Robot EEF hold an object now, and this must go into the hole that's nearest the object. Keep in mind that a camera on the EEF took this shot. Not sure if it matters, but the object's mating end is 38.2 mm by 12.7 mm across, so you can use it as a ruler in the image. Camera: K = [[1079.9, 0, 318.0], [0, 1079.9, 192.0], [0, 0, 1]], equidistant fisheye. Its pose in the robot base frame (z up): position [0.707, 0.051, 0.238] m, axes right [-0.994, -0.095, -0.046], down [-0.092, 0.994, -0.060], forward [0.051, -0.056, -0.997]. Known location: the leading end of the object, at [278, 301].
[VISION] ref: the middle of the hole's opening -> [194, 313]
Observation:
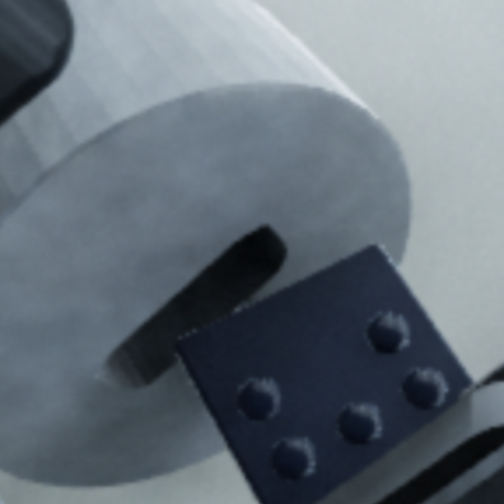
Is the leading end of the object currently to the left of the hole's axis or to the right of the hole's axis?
Right

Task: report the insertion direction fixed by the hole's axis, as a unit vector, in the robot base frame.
[0.60, -0.56, -0.57]

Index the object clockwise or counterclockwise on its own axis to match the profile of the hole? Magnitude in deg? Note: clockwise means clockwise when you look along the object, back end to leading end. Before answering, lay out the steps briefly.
Across its leading end, its midline runs from [175, 352] to [377, 252]
Matched to the hole, that would run from [187, 366] to [371, 235]
So it's rolled about 21° clockwise
=> 21° counterclockwise

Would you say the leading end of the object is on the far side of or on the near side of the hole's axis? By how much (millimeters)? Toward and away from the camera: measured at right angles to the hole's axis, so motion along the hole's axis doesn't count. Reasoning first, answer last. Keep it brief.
Leading end at [278, 301], hole at [194, 313]
Gap along the axis ≈ 9.4 mm
Pushed straight in, it lands at [251, 266]
Its miss has a component of 4.6 px to the near side
Scale that way ≈ 3.6 px/mm
Offset = 4.6 / 3.6 = 1.3 mm
=> 1.3 mm to the near side

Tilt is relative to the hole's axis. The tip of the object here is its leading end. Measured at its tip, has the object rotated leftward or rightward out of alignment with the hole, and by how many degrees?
Rightward, 5°

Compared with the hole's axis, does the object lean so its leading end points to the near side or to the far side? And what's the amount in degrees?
11° to the near side

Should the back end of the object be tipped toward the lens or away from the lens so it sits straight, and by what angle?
Toward the lens, 11°

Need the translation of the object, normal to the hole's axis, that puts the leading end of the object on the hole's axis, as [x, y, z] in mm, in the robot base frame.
[8.9, 8.9, 0.5]

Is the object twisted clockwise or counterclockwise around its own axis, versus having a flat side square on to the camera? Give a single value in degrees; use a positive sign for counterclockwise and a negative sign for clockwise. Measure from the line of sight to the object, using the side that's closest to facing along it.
-11
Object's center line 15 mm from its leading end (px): [322, 373]
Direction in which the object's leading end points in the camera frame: [-0.48, -0.73, 0.49]
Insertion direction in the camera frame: [-0.51, -0.58, 0.63]
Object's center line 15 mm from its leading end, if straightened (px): [324, 362]
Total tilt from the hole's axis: 12°
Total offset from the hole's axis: 12.6 mm
